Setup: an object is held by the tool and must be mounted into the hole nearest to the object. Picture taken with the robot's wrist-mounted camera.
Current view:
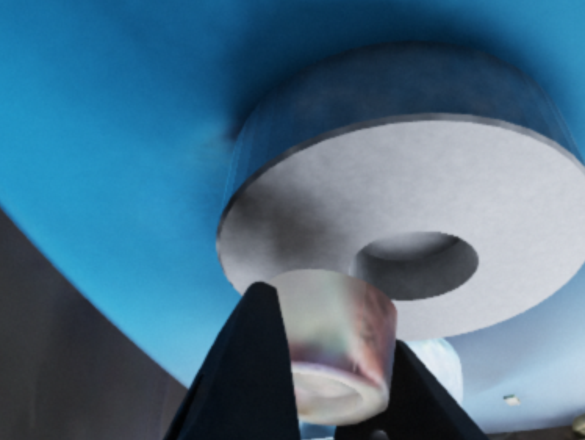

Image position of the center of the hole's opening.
(413,270)
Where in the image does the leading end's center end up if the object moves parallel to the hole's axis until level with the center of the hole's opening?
(329,266)
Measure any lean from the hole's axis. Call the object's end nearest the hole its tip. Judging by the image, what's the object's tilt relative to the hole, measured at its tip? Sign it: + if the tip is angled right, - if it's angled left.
8°
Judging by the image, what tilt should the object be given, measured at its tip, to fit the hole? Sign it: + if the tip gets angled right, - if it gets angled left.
-8°
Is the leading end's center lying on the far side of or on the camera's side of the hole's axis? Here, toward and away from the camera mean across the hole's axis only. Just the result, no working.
camera's side
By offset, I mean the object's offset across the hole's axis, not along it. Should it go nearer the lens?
No
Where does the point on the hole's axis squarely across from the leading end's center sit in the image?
(417,313)
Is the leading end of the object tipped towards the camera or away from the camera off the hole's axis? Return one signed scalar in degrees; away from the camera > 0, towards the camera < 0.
6
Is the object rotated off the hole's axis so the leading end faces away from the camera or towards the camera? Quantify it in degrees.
away, 6°
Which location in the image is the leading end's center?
(328,311)
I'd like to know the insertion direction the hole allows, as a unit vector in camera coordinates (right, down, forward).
[0.01, -0.81, 0.58]
